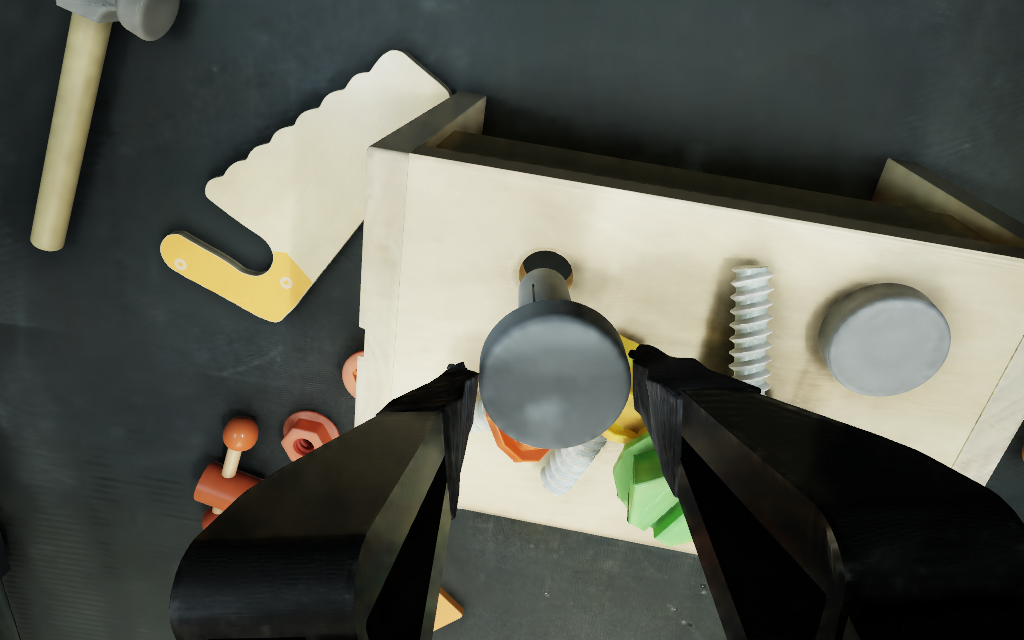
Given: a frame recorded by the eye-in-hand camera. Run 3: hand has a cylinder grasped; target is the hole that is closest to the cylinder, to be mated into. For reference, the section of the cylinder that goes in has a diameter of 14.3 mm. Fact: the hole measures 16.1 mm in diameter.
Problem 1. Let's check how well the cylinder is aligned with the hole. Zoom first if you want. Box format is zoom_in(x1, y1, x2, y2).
zoom_in(470, 230, 640, 400)
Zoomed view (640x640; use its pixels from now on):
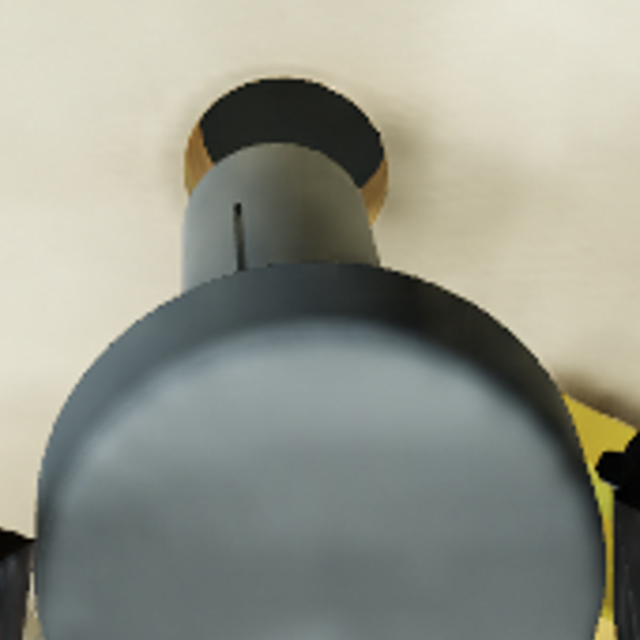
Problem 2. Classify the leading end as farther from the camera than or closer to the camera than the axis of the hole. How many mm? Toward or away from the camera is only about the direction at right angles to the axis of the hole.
0 mm
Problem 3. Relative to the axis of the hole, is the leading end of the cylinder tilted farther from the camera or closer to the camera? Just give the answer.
Farther
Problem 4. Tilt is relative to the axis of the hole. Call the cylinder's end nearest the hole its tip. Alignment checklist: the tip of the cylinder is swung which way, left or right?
left
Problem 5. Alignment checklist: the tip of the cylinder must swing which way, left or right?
right
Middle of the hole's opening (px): [285, 173]
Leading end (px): [275, 229]
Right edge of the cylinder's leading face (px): [366, 243]
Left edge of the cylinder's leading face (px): [183, 215]
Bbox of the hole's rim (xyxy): [183, 77, 387, 266]
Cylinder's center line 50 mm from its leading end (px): [316, 553]
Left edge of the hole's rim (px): [184, 154]
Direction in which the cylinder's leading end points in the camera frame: [-0.01, -0.41, 0.91]
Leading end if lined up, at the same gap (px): [274, 230]
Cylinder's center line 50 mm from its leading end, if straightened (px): [207, 572]
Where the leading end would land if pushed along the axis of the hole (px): [286, 172]
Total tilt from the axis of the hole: 7 degrees
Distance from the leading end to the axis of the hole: 0 mm
